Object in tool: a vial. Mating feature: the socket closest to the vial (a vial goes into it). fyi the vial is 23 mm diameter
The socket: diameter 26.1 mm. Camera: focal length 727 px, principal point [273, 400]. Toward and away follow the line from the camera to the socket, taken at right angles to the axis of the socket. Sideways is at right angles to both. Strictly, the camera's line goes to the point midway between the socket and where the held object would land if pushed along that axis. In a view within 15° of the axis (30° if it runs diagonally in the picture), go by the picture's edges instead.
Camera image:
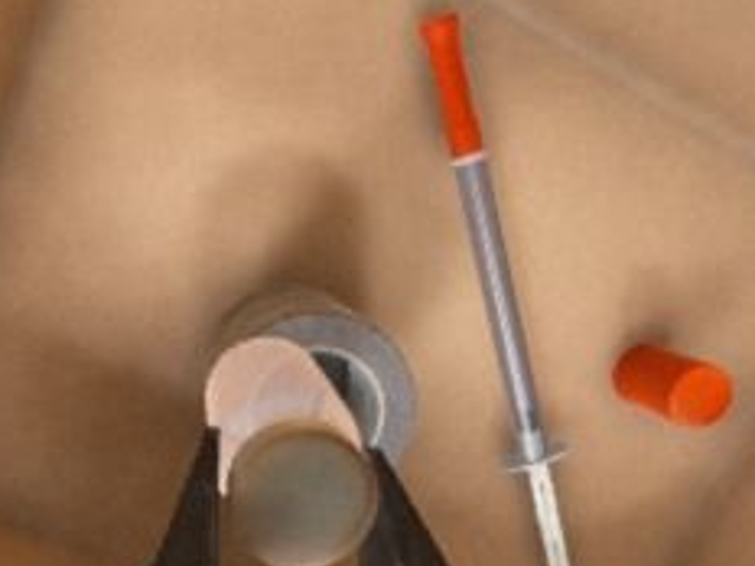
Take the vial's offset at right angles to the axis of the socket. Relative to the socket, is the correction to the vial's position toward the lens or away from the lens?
Away from the lens
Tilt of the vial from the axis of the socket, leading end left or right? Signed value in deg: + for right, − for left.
+1
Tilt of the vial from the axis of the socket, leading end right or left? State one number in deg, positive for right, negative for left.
+1
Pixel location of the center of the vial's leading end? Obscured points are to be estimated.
[265, 393]
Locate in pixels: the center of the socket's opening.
[316, 415]
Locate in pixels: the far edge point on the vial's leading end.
[290, 441]
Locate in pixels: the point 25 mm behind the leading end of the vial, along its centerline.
[280, 435]
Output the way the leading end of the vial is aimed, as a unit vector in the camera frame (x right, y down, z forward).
[-0.11, -0.29, 0.95]
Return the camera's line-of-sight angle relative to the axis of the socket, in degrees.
20
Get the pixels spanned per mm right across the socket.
5.0
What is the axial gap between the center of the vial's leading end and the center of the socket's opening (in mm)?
1.3
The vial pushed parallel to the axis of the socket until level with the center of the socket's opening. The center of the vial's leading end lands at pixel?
[264, 391]
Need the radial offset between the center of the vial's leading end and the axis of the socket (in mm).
11.8
